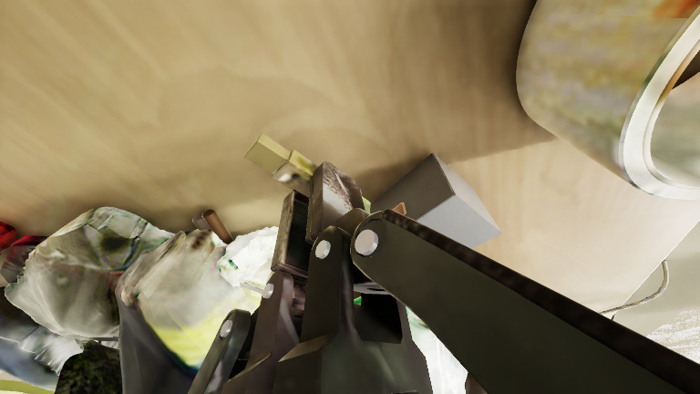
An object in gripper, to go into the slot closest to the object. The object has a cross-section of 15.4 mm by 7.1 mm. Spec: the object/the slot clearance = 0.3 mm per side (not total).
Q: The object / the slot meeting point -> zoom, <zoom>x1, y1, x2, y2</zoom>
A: <zoom>230, 70, 450, 290</zoom>
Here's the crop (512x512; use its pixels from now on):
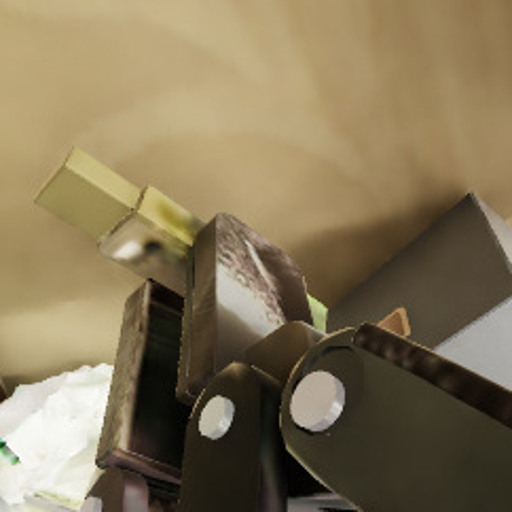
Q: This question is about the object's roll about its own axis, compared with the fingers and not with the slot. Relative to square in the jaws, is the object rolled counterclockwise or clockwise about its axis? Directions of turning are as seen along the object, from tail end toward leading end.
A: clockwise
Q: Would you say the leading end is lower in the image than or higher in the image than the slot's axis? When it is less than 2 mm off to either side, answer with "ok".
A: lower
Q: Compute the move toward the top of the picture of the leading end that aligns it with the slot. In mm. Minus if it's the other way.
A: 6.9
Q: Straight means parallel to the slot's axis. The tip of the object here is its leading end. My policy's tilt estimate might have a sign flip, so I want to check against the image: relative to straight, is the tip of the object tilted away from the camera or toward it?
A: The tip is tilted away from the camera.
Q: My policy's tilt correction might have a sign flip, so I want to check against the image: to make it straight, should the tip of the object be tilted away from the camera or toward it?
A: The tip should be tilted toward the camera.
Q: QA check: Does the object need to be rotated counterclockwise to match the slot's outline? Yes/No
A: Yes
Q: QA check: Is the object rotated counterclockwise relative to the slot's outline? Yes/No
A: No
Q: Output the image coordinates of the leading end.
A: [299, 331]
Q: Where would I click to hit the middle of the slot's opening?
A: [375, 341]
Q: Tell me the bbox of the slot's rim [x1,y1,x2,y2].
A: [349, 309, 405, 372]
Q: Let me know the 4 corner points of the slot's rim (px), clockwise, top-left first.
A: [349, 347], [399, 309], [405, 334], [352, 372]
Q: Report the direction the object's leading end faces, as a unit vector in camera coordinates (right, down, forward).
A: [0.71, 0.47, 0.52]
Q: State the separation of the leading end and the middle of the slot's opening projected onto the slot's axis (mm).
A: 18.2 mm
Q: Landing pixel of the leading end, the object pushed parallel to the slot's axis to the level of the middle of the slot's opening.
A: [360, 367]
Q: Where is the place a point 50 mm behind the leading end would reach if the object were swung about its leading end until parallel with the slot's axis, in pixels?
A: [80, 200]
